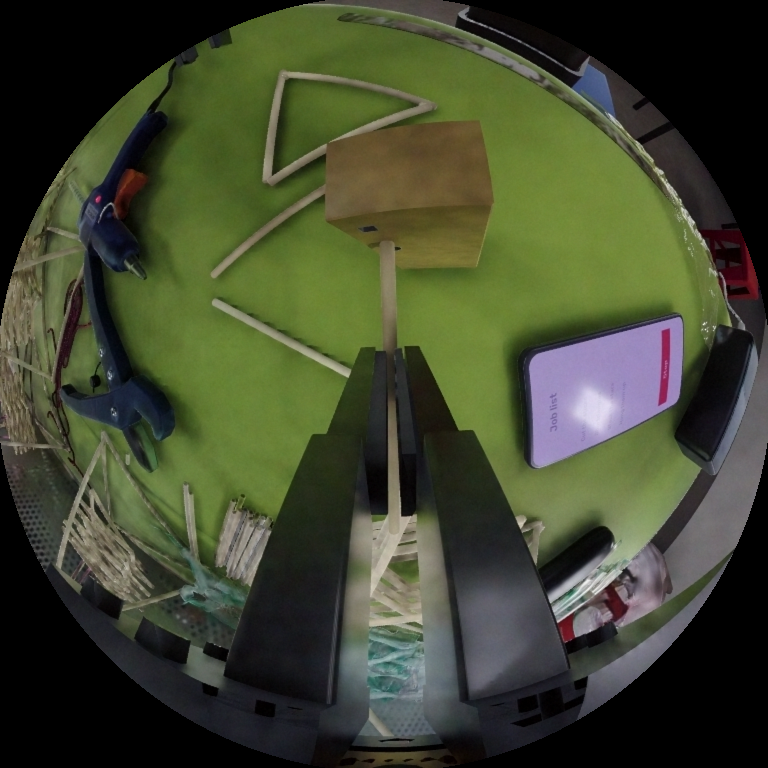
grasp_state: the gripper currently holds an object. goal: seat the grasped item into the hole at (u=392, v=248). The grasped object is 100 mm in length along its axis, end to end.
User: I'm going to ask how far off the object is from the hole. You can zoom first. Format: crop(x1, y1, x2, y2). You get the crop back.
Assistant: crop(320, 230, 450, 360)
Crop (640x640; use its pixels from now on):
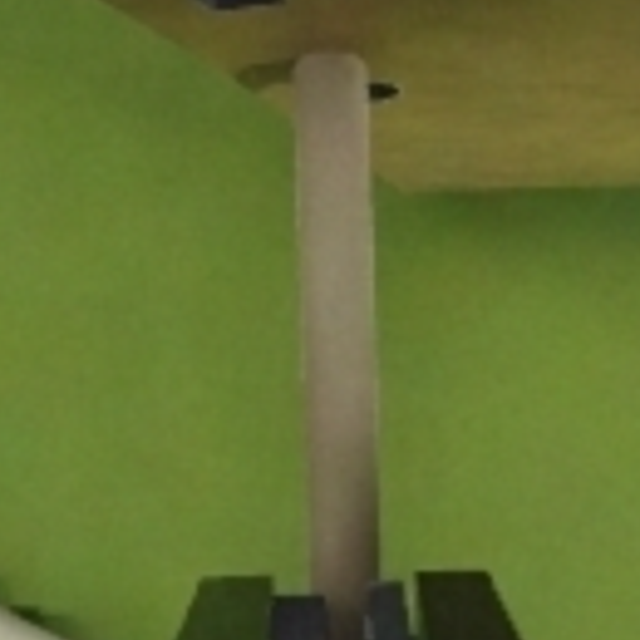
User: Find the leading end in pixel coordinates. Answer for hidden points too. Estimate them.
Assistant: (329, 58)
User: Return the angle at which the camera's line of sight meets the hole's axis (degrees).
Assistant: 76 deg
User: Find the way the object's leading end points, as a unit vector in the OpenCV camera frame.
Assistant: [-0.03, -0.97, -0.23]
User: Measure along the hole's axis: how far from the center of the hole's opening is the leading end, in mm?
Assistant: 0 mm
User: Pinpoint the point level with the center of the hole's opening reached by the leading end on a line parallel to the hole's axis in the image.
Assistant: (328, 55)
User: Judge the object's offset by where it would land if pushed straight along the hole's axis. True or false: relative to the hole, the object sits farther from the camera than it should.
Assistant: False
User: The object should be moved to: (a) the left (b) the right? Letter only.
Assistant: b
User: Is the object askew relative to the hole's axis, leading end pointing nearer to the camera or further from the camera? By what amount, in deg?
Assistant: further, 1 deg
